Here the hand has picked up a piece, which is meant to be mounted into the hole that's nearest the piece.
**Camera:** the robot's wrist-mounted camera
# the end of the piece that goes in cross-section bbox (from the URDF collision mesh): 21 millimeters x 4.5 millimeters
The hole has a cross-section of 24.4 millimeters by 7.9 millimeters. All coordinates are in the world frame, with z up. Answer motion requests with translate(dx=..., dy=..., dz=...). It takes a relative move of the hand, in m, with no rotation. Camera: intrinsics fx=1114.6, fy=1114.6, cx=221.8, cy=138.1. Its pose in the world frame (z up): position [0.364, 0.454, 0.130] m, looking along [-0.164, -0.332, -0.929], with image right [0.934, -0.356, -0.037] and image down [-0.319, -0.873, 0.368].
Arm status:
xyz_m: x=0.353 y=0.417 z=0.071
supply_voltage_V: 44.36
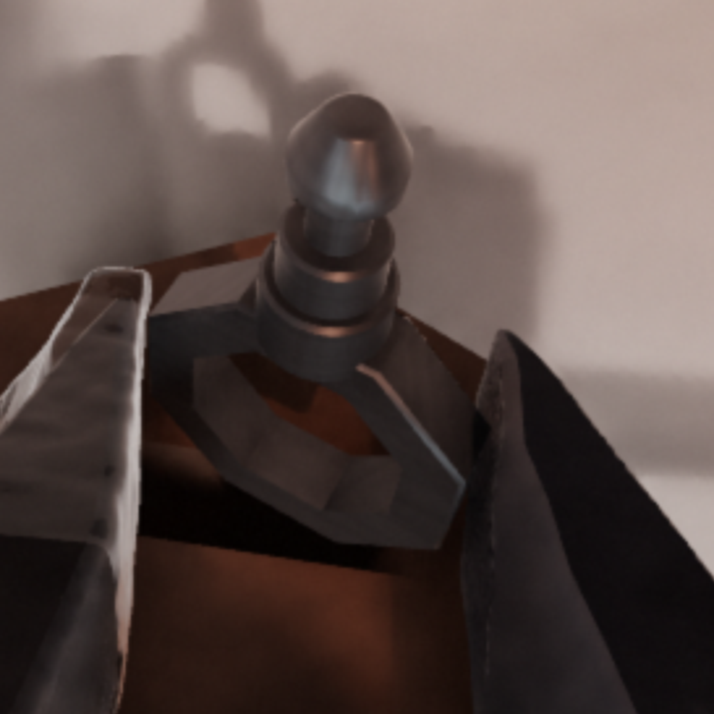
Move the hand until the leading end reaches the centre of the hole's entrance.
translate(dx=-0.005, dy=-0.004, dz=-0.005)
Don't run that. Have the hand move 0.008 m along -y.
translate(dx=0.000, dy=-0.008, dz=0.000)
